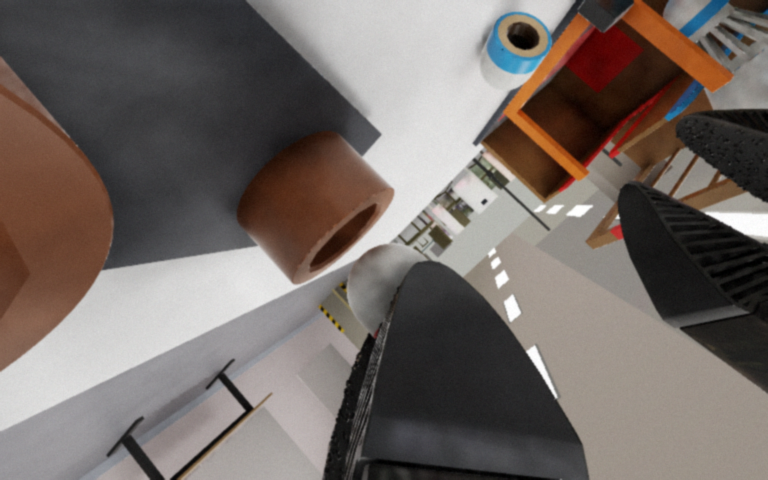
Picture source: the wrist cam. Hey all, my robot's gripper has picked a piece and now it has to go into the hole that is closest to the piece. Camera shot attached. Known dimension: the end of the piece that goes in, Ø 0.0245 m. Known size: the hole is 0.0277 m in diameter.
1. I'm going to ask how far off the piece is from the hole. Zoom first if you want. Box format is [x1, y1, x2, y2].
[260, 170, 410, 320]
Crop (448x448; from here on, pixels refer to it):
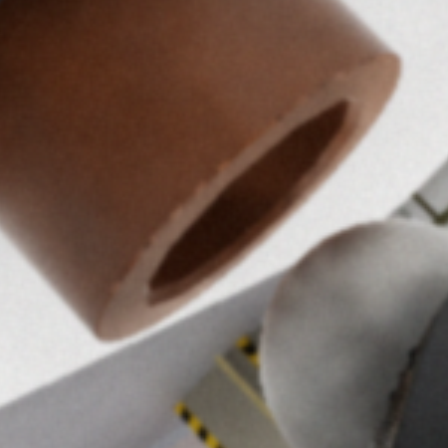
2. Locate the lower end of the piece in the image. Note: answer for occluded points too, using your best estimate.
(303, 261)
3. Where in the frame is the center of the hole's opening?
(258, 203)
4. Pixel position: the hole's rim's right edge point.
(361, 106)
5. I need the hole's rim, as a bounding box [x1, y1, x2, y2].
[147, 102, 359, 300]
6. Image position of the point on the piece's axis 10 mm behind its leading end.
(371, 329)
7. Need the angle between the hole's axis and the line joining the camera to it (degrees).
79°
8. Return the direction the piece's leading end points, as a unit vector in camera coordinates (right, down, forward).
[-0.70, -0.67, 0.27]
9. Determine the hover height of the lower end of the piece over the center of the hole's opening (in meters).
0.008 m
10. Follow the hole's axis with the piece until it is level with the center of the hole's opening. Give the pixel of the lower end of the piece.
(252, 208)
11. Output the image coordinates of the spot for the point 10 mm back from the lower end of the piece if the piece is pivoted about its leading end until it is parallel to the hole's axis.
(370, 332)
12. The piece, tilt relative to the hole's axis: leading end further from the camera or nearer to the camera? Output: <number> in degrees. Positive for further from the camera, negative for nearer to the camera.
9
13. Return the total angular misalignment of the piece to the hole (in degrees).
9°
